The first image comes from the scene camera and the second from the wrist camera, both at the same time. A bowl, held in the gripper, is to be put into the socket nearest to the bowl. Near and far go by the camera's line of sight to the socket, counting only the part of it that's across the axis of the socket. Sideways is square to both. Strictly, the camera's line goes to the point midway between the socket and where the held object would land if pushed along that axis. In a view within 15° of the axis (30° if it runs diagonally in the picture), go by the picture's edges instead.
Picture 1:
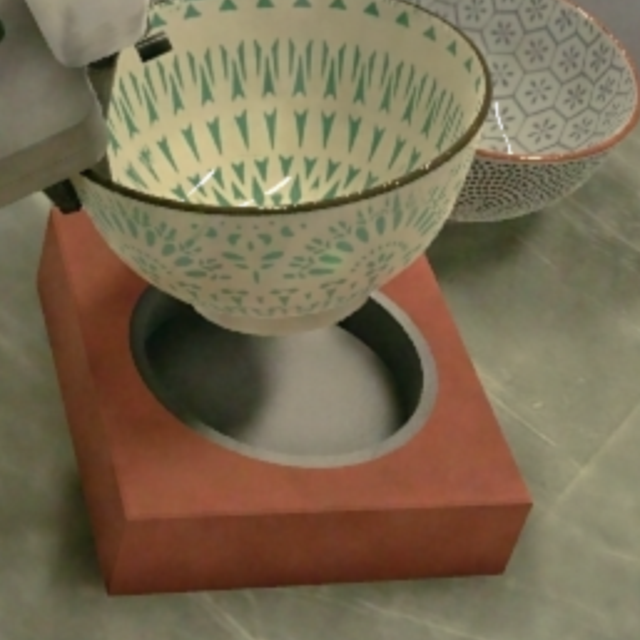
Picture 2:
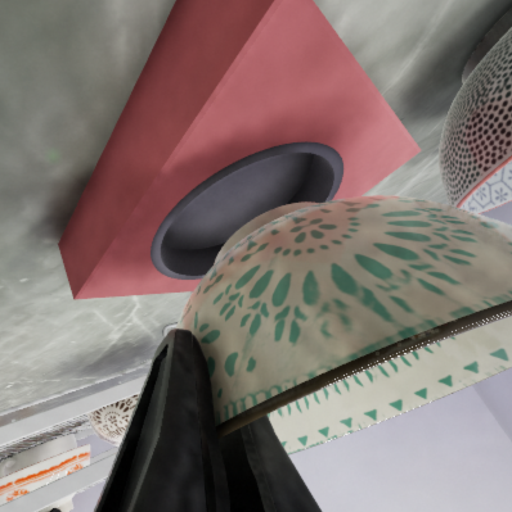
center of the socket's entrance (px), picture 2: [247, 227]
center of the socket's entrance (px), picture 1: [285, 352]
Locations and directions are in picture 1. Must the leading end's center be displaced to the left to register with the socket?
no
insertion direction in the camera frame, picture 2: [-0.39, -0.87, 0.30]
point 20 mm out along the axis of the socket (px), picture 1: [301, 300]
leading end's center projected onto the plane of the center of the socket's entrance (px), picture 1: [264, 334]
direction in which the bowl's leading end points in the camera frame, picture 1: [0.01, 0.82, 0.57]
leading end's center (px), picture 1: [280, 279]
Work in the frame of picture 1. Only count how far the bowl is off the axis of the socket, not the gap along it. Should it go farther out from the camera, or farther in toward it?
Farther in toward the camera, 5.1 mm.
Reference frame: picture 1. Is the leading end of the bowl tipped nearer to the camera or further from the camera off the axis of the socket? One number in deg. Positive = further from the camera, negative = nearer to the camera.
-1
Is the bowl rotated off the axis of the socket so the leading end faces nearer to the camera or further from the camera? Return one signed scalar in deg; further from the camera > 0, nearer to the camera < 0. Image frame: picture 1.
-1
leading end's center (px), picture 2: [276, 257]
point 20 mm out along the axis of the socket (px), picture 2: [267, 265]
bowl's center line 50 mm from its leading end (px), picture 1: [270, 125]
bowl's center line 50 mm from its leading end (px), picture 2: [341, 374]
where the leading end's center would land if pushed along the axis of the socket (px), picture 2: [253, 215]
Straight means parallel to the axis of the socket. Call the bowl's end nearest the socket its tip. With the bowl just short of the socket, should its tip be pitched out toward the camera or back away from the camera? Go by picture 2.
Out toward the camera
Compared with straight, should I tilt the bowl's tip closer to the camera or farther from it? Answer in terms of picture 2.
Closer to the camera.
